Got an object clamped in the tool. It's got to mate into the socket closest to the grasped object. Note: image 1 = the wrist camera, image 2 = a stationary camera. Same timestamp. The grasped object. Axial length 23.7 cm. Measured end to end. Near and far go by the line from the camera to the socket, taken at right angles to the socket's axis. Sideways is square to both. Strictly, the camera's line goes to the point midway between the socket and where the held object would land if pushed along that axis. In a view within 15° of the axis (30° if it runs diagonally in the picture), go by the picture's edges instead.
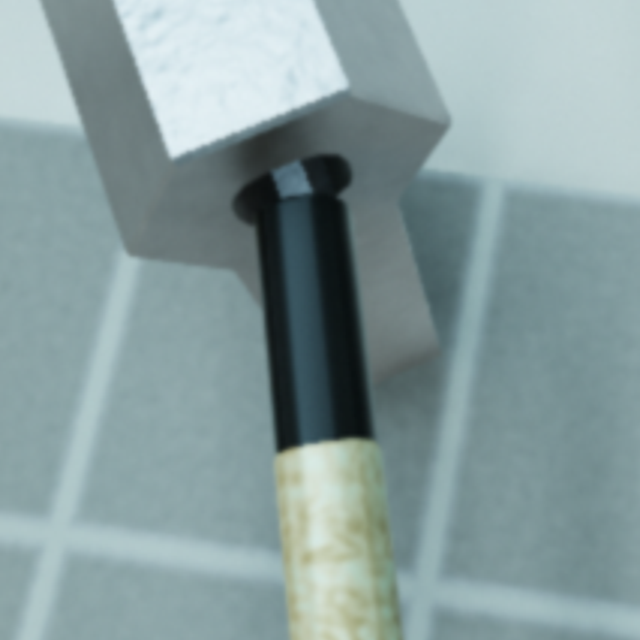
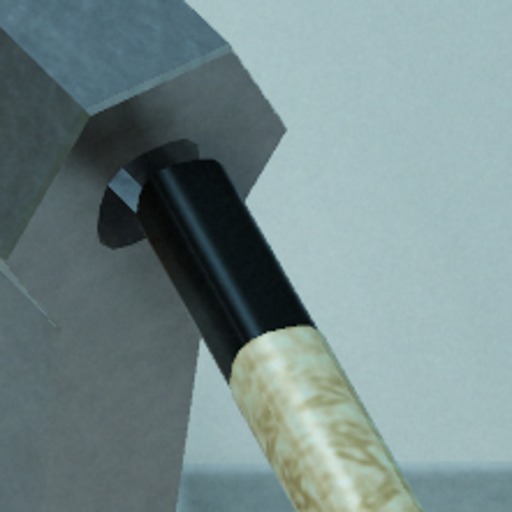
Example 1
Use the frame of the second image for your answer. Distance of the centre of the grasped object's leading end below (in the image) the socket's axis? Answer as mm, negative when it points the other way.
-2

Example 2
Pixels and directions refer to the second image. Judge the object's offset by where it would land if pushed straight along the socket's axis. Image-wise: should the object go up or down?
Down

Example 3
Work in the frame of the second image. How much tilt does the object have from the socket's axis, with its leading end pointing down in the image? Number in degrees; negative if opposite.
-13

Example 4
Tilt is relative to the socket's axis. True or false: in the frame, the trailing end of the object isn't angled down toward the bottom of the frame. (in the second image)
False

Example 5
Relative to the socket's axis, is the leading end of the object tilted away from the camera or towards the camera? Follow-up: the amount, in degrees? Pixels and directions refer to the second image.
7° away

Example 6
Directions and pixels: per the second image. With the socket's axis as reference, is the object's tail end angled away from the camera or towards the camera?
Towards

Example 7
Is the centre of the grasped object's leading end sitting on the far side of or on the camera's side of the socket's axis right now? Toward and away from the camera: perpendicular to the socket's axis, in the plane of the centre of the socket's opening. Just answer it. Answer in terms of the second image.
Camera's side

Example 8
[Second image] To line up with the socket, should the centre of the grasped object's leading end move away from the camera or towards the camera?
Away
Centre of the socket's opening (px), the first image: [293, 190]
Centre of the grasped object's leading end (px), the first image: [302, 207]
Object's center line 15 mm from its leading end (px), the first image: [322, 400]
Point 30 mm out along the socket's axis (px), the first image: [434, 548]
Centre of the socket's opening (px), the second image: [148, 194]
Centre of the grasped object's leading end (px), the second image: [177, 188]
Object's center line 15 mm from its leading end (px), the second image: [255, 326]
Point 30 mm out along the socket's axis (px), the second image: [393, 434]
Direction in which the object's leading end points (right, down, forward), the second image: [-0.36, -0.67, 0.65]
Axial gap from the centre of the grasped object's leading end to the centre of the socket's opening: 3 mm
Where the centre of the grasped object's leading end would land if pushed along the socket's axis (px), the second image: [155, 166]
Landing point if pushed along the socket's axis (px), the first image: [290, 175]

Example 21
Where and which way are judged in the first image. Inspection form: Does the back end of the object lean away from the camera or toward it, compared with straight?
The back end leans 2° away from the camera.

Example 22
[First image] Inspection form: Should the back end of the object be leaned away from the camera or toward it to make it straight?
The back end should be leaned 2° toward the camera.
